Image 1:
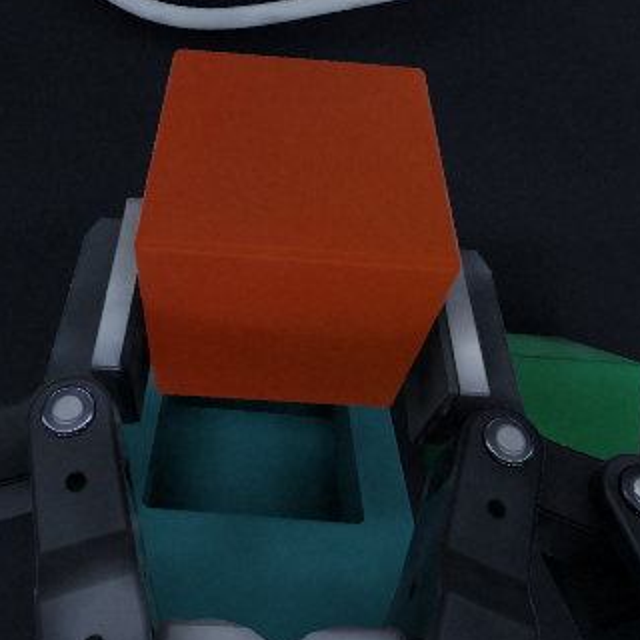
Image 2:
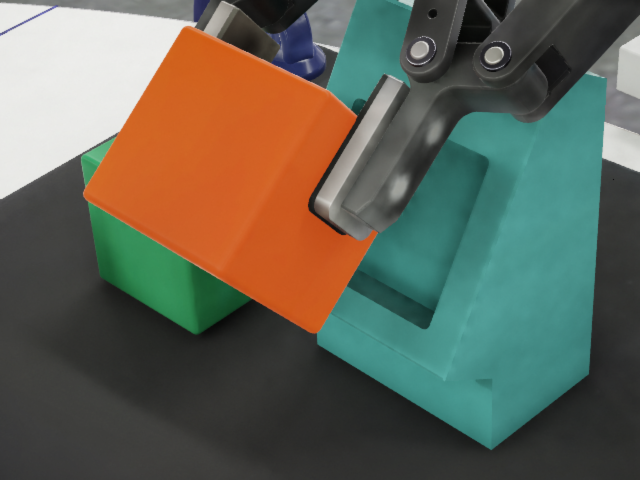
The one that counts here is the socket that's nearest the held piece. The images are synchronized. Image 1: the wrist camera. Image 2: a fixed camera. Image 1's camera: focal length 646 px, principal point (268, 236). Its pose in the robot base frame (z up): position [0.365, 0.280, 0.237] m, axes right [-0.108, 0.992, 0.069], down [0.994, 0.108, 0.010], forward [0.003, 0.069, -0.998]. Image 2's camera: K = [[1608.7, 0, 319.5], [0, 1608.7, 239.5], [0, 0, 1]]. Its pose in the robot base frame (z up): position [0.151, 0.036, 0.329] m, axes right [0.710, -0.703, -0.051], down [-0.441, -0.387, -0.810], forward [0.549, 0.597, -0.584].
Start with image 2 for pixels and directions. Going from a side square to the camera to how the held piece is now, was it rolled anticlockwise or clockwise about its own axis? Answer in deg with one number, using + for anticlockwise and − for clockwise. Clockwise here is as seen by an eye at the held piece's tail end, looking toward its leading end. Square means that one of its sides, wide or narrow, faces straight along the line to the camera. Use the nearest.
6.1

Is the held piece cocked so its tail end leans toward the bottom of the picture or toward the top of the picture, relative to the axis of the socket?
up

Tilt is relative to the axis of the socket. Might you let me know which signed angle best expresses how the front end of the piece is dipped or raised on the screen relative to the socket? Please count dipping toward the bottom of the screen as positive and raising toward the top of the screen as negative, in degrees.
+17.7°

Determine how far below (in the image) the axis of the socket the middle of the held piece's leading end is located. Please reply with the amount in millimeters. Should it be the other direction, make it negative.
3

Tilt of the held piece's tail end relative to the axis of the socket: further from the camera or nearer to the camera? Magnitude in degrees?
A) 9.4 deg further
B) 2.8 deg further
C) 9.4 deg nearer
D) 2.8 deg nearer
C

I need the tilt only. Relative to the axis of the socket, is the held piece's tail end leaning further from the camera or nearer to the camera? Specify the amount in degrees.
9.4 deg nearer

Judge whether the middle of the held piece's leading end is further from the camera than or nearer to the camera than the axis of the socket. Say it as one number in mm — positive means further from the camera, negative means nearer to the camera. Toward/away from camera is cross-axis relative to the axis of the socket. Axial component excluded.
1

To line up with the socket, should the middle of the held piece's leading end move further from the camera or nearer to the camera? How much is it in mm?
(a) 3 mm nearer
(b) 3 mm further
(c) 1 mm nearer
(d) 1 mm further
c
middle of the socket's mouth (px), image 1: (256, 428)
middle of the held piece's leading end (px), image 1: (276, 302)
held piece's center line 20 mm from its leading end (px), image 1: (284, 249)
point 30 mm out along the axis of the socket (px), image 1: (271, 338)
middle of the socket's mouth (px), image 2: (390, 211)
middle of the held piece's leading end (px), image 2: (298, 215)
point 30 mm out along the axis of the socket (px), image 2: (322, 206)
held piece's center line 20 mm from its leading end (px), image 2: (261, 188)
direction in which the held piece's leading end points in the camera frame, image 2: [0.46, 0.32, 0.83]
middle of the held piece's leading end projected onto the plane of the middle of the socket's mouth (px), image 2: (386, 221)
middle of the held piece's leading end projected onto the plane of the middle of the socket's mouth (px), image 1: (257, 419)

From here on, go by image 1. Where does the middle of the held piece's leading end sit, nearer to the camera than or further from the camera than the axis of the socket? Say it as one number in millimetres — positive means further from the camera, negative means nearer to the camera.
3

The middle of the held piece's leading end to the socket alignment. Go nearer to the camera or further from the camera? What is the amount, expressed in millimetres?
3 mm nearer
